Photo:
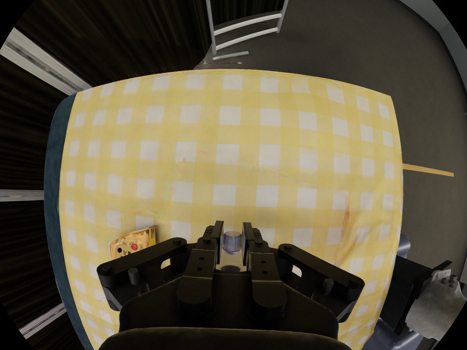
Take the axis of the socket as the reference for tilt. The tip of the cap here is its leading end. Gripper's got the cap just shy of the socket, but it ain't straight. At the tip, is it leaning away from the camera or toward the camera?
Away
